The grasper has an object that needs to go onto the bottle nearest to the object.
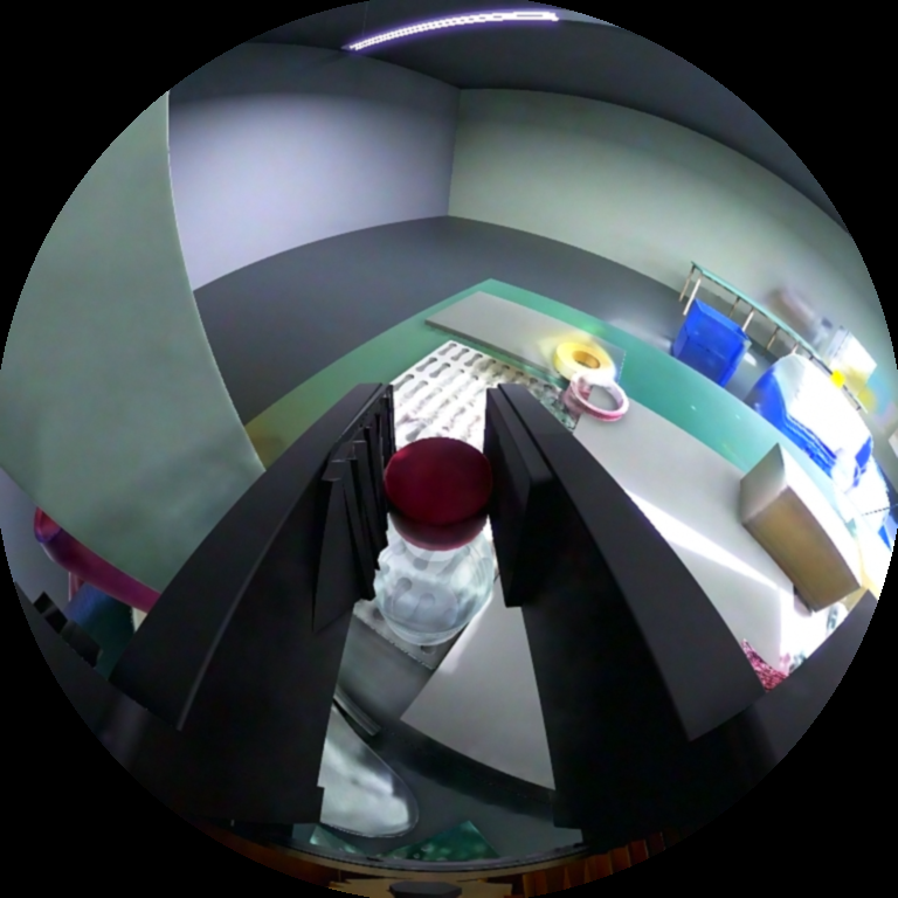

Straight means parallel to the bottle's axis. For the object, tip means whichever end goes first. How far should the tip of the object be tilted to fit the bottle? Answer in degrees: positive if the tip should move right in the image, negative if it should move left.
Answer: -4°
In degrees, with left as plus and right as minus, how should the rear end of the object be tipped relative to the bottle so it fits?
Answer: -4°
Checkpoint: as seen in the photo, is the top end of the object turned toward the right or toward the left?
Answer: left
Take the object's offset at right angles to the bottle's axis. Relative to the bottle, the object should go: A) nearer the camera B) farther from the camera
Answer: B
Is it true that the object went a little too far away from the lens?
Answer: No
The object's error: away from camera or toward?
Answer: Toward the camera.
